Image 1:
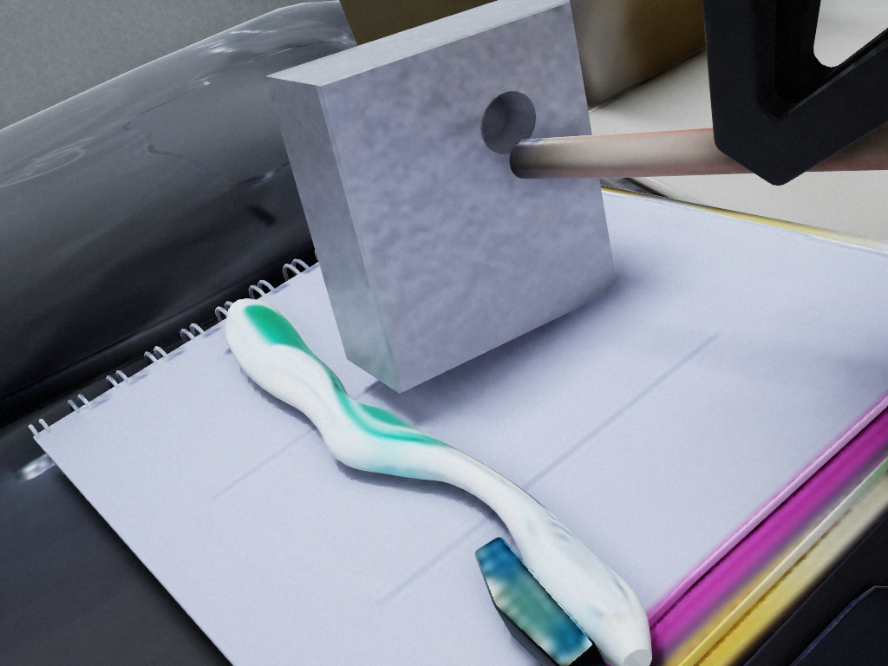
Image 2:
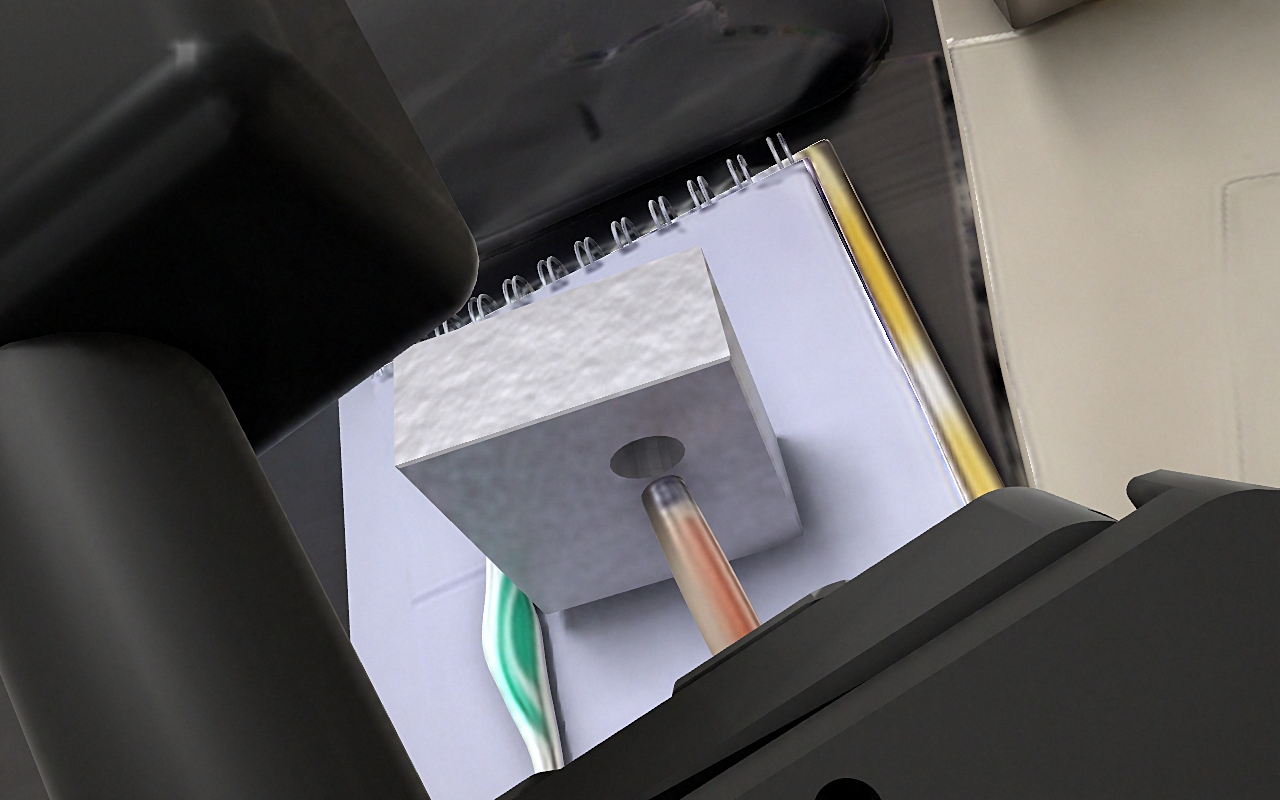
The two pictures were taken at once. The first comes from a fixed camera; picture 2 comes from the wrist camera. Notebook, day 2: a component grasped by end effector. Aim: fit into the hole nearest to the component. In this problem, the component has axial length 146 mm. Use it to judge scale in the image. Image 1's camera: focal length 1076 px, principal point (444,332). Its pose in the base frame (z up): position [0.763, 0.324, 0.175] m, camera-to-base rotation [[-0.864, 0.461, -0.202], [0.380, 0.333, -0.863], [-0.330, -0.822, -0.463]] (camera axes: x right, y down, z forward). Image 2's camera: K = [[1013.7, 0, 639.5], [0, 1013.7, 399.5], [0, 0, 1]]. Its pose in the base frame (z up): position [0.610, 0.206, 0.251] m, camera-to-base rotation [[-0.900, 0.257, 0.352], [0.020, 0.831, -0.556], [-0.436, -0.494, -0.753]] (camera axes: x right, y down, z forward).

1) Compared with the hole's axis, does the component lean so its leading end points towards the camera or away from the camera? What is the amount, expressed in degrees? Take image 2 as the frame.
7.5° away

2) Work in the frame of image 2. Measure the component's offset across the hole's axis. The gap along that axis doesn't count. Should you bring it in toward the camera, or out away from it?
In toward the camera

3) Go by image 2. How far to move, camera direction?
8.0 mm toward the camera.

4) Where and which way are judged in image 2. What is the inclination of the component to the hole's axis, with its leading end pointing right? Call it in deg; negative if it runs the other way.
-12.3
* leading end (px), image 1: (523,159)
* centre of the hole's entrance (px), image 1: (508,122)
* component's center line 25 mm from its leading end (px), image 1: (610,155)
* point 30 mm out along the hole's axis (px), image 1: (591,137)
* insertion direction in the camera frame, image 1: [-0.50, -0.26, 0.82]
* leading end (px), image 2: (662,491)
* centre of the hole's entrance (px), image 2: (647,457)
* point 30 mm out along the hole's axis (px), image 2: (674,598)
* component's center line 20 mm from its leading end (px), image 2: (701,568)
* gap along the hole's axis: 3.1 mm
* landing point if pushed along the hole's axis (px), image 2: (659,478)
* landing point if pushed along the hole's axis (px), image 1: (515,157)

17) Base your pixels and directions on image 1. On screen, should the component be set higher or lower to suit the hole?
higher

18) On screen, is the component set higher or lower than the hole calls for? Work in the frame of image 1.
lower
